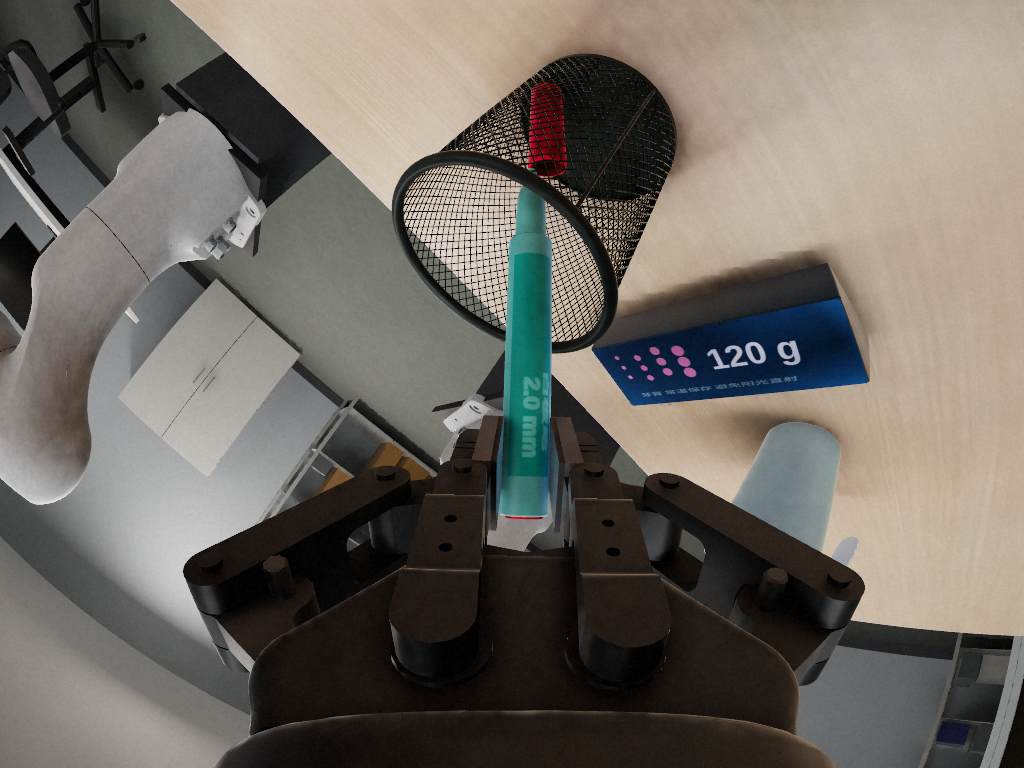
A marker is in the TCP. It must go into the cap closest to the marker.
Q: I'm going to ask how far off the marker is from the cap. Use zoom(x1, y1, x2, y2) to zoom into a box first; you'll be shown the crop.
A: zoom(470, 140, 580, 250)
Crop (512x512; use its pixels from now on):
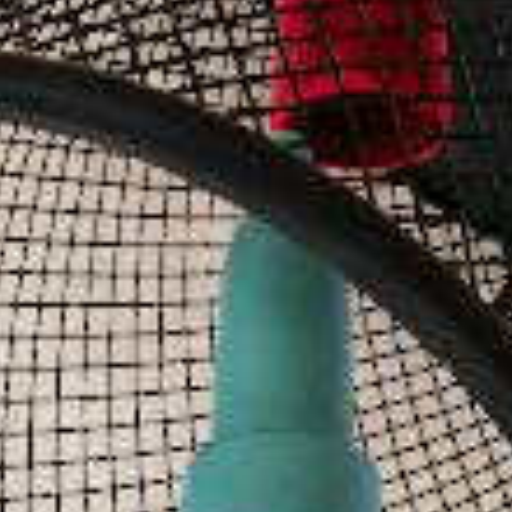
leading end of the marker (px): (287, 137)
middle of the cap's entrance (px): (360, 131)
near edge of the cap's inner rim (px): (361, 92)
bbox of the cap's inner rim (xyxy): [284, 92, 436, 167]
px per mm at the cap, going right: 11.1
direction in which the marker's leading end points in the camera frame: [0.03, -0.98, 0.21]
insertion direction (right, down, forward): [0.02, -1.00, 0.07]
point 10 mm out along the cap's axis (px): (361, 225)
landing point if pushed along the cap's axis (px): (287, 104)
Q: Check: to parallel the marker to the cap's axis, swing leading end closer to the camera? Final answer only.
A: yes
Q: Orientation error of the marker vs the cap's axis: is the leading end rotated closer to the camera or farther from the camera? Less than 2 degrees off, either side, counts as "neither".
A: farther
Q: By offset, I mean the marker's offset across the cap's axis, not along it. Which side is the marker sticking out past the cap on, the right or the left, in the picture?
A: left
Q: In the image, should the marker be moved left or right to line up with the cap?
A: Right
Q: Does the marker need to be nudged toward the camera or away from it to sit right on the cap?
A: Away from it
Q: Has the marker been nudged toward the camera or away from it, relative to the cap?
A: Toward it
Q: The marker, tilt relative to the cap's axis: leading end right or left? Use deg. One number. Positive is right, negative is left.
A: 0
